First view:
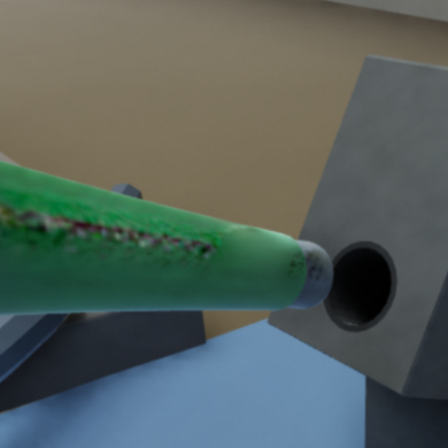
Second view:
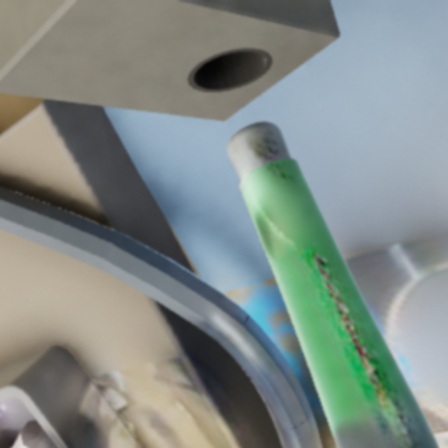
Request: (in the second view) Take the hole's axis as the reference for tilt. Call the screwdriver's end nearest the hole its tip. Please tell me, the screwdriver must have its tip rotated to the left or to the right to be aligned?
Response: To the right.
